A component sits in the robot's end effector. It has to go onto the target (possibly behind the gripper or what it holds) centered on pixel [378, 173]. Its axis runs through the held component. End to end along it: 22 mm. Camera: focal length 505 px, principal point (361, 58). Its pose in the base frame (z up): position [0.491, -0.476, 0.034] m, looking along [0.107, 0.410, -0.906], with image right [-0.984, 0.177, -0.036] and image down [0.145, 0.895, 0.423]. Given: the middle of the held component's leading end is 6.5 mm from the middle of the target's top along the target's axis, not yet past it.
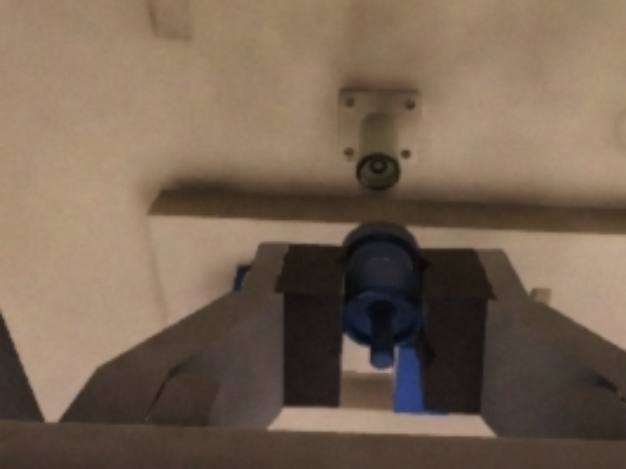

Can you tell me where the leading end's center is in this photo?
(379, 251)
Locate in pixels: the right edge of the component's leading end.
(419, 251)
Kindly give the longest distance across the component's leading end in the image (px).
79
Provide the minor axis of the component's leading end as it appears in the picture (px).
62
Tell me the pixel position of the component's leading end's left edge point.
(340, 251)
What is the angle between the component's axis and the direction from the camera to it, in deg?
42
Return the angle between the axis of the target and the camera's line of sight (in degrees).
38
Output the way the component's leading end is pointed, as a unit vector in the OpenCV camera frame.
[0.02, -0.36, 0.93]
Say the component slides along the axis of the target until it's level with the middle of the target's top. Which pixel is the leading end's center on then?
(380, 225)
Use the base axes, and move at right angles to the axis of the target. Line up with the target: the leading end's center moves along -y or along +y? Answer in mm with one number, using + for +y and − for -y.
-12.5
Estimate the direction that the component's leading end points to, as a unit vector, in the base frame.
[0.03, 0.07, -1.00]
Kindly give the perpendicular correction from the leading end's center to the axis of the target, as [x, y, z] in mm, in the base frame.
[-1.7, -12.5, 0.0]
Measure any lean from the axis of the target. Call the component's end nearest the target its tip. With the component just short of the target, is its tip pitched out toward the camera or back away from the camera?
Back away from the camera
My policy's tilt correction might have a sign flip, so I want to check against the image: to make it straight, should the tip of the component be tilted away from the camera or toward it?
The tip should be tilted toward the camera.
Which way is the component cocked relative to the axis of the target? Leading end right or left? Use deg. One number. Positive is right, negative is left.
-1
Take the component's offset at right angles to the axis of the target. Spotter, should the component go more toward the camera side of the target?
Yes
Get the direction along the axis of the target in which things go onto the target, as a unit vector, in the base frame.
[0.00, 0.00, -1.00]
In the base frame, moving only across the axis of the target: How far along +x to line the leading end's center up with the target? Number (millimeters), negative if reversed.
-1.7
